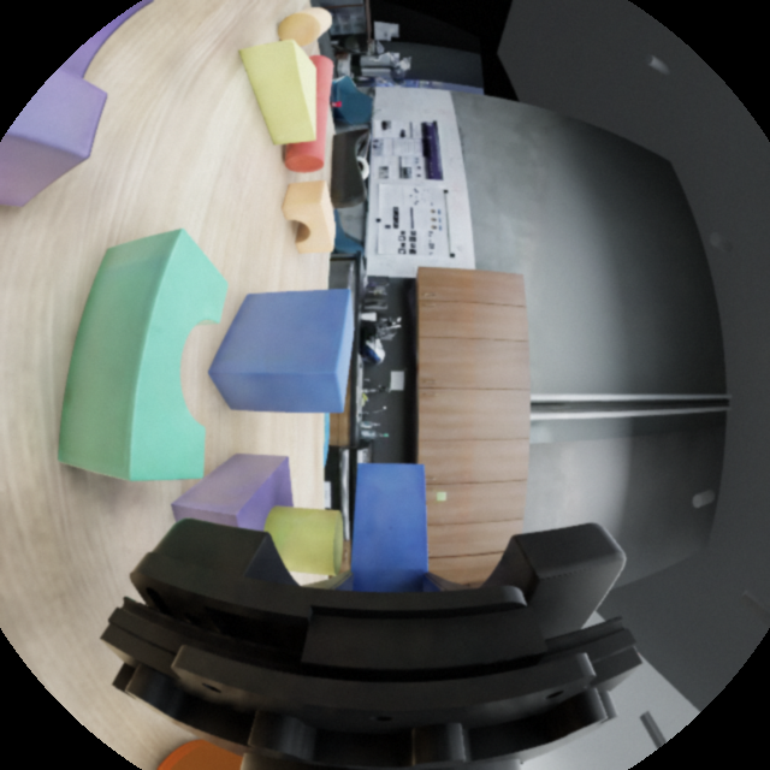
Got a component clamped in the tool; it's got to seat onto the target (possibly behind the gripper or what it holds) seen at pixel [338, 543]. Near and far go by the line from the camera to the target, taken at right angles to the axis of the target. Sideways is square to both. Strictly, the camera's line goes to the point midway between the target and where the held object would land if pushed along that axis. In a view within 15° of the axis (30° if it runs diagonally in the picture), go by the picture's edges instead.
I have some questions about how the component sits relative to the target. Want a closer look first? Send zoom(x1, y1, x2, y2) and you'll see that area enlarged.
zoom(250, 430, 450, 630)
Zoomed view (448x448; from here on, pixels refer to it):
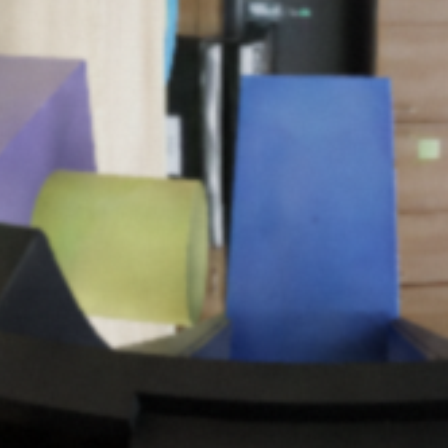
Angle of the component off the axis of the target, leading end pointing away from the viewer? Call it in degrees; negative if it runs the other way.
0
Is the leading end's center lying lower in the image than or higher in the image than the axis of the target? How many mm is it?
0 mm
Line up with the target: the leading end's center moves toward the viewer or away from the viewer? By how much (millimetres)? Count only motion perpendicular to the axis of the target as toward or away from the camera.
Can't tell exactly from this view: somewhere between 19 mm toward and 1 mm away. I'd look again from closer, or from another side.
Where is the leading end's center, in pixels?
x=243, y=254
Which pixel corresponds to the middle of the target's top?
x=198, y=253
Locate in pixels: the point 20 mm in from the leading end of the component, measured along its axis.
x=318, y=256
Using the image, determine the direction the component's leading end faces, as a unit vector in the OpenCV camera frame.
[-1.00, -0.01, 0.02]
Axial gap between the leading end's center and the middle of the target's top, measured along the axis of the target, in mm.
10 mm
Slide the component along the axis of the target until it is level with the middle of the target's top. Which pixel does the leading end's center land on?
x=206, y=252
